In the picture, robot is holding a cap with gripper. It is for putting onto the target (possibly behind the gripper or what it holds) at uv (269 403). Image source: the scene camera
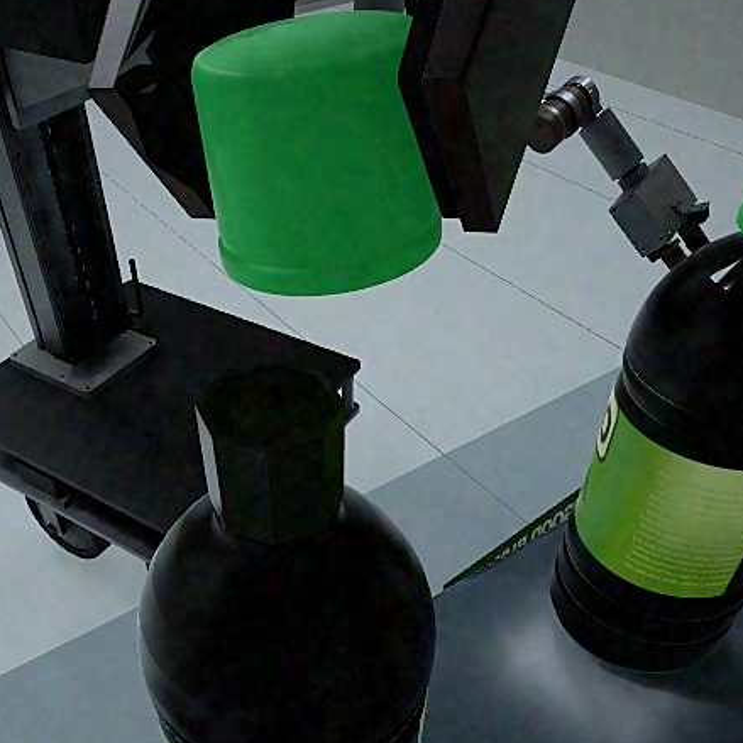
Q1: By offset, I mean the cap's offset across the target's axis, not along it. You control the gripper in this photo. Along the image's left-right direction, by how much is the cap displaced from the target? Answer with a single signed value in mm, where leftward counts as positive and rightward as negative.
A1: -10.1 mm

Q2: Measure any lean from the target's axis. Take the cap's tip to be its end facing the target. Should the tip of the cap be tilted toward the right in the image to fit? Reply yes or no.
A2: no

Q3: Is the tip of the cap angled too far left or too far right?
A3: Too far right

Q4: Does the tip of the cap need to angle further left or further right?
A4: Further left

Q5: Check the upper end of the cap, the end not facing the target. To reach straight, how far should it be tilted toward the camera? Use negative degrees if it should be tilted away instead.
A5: 4°

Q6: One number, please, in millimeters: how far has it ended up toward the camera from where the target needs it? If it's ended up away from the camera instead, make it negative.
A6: +2.7 mm
